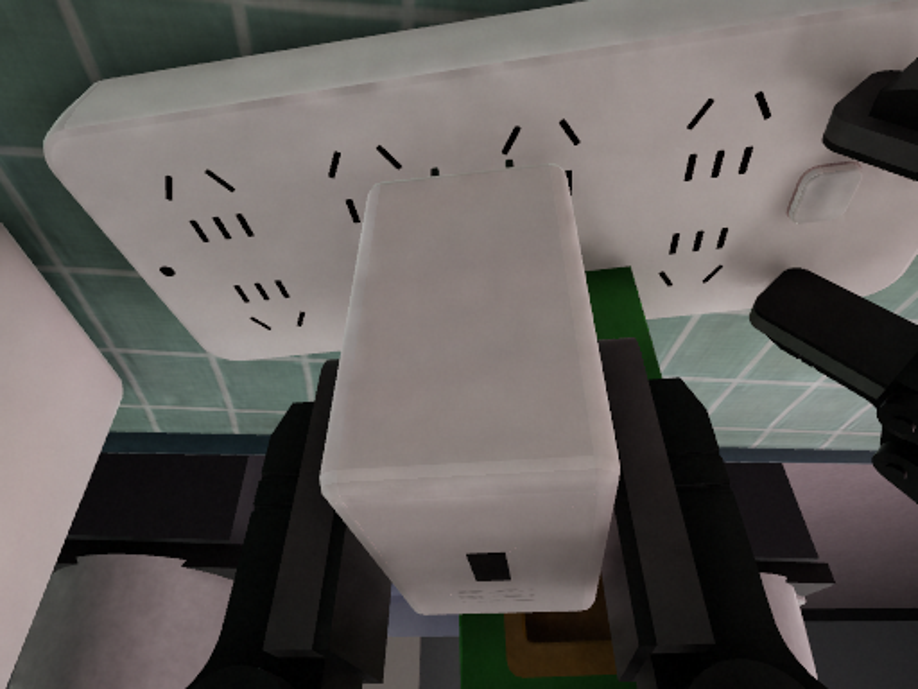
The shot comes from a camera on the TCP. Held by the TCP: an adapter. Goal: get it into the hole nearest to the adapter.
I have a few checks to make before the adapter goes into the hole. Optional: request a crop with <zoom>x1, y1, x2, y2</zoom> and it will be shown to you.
<zoom>230, 139, 780, 689</zoom>
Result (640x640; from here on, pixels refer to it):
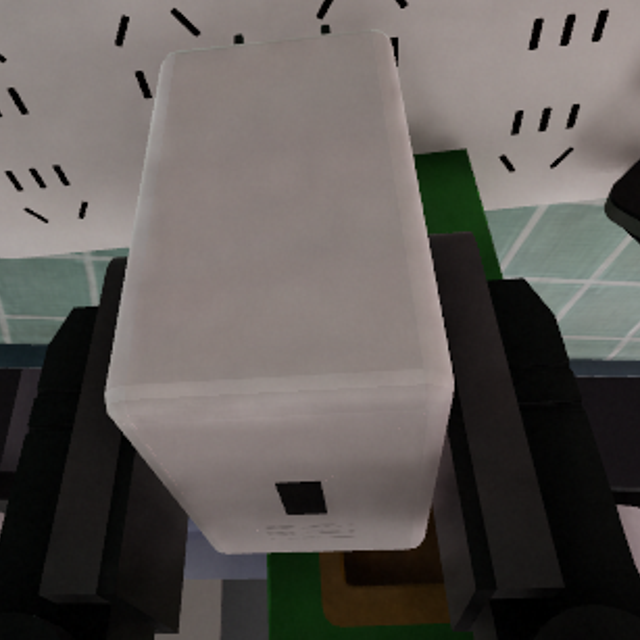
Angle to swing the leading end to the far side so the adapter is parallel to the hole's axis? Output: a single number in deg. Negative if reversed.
+1
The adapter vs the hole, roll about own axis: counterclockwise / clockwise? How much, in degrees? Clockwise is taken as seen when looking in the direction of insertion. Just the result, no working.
Clockwise, 1°
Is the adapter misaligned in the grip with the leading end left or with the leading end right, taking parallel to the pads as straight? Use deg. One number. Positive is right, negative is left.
0
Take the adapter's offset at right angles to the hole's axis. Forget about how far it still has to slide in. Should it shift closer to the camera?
No
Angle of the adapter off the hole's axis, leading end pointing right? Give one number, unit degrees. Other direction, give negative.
-1
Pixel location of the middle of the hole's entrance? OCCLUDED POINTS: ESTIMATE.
(408, 438)
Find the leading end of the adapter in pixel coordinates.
(311, 388)
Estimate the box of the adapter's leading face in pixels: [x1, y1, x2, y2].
[214, 259, 424, 556]
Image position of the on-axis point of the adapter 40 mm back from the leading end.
(280, 224)
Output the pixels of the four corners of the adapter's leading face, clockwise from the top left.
(229, 270), (386, 259), (424, 551), (214, 556)
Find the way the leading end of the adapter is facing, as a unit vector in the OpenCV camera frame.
[0.13, 0.61, 0.78]
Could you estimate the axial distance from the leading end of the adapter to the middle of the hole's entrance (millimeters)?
28 mm
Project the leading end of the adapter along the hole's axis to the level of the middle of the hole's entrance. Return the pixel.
(325, 450)
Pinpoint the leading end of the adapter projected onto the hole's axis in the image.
(413, 373)
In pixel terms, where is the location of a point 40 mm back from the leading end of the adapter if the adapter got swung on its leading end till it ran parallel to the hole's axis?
(276, 232)
